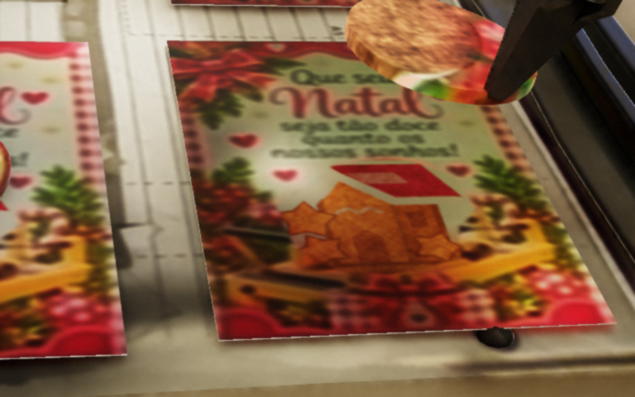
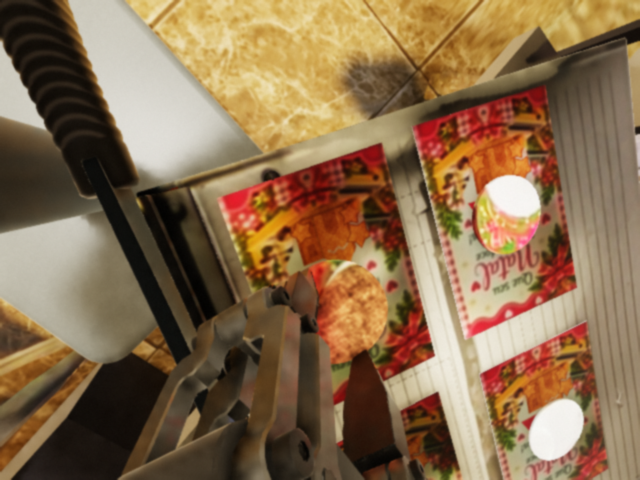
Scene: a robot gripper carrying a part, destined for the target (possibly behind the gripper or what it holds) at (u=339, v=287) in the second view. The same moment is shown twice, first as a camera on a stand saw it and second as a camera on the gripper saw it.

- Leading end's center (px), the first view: (438, 54)
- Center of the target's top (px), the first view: (363, 164)
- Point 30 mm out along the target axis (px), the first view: (377, 71)
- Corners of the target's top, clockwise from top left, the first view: (165, 37), (464, 42), (620, 327), (217, 339)
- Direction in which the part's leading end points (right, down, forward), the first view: [-0.24, 0.82, 0.52]
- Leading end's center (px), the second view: (333, 311)
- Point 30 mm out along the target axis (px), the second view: (357, 302)
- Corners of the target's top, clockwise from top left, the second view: (214, 194), (382, 142), (436, 358), (299, 422)
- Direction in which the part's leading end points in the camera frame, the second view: [-0.13, -0.20, 0.97]
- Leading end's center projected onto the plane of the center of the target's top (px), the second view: (314, 289)
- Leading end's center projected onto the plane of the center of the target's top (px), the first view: (417, 172)

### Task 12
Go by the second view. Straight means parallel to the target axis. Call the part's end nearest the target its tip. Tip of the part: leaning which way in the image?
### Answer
Right

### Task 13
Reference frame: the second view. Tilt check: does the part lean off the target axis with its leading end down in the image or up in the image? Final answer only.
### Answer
Up

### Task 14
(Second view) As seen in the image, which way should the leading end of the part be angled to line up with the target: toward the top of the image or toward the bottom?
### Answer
bottom

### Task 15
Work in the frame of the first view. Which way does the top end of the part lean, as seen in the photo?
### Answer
Right

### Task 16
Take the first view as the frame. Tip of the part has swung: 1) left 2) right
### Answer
1
